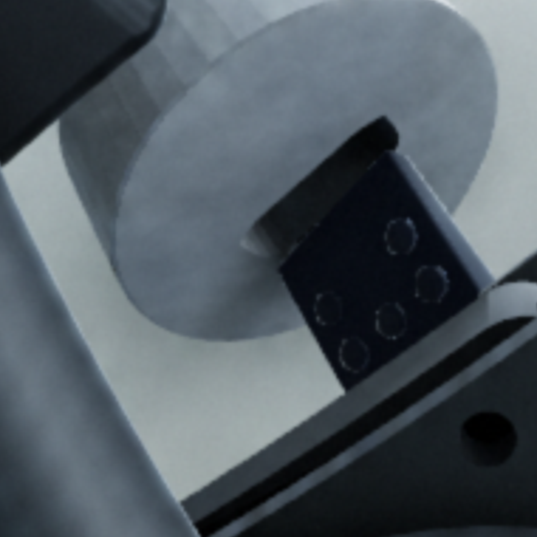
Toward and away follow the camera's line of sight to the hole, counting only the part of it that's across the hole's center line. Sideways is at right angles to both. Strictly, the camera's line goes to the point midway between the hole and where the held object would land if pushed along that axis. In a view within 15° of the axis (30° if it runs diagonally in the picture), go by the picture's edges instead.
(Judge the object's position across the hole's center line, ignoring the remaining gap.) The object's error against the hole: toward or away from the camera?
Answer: Away

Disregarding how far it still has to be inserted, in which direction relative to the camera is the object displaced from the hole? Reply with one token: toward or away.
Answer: away

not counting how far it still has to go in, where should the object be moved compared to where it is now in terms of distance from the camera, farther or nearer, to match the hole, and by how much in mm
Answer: nearer, 3.1 mm

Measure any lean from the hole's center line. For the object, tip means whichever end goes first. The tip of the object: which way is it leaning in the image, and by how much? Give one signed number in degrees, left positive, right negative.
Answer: -6°

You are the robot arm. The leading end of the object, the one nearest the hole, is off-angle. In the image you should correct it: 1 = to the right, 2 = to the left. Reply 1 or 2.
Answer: 2

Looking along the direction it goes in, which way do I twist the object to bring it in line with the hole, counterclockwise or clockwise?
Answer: Twist it 23° clockwise.

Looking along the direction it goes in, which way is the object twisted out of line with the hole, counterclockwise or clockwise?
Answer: It's twisted 23° counterclockwise out of line.

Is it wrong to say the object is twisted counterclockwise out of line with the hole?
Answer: No

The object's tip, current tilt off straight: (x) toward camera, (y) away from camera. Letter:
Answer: x
